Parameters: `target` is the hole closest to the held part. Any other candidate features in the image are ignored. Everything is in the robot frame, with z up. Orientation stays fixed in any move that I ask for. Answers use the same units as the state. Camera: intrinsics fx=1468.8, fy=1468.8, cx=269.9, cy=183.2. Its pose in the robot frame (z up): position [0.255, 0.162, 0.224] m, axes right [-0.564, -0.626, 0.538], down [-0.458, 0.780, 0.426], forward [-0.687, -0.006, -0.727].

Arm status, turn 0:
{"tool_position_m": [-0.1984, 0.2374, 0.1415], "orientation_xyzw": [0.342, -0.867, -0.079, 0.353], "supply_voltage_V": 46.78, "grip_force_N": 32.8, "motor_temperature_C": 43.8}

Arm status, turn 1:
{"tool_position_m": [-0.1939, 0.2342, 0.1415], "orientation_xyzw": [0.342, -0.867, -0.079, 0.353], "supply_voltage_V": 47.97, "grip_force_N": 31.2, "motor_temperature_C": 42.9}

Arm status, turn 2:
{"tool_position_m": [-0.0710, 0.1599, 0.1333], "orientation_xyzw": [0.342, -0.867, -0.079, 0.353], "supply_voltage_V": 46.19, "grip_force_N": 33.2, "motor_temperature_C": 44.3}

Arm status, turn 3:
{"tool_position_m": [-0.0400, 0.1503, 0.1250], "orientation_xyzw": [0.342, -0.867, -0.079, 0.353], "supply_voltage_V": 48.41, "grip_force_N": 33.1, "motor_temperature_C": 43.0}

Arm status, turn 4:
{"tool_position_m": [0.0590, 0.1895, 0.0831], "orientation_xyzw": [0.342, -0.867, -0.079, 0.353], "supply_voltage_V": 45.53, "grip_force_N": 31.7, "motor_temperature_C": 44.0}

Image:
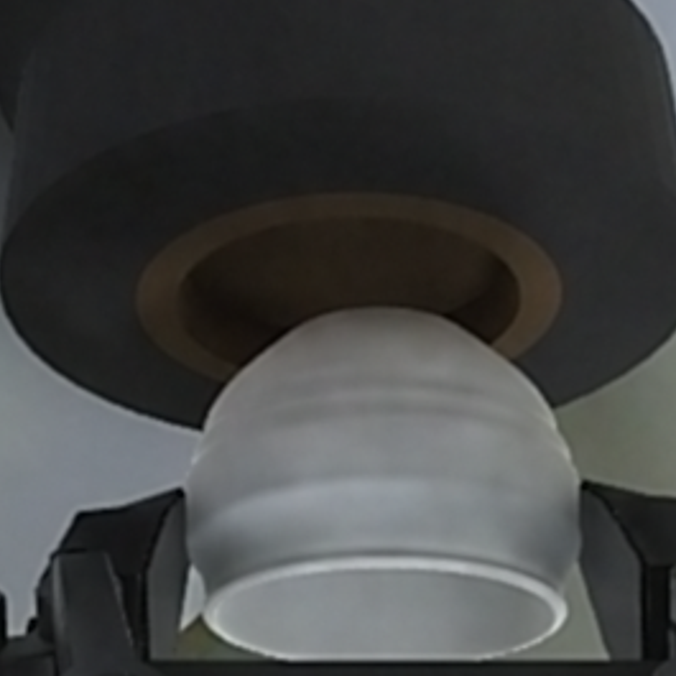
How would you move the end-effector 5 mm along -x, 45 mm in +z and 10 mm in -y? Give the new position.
[0.0540, 0.1795, 0.1281]
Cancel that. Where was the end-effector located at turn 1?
[-0.1939, 0.2342, 0.1415]
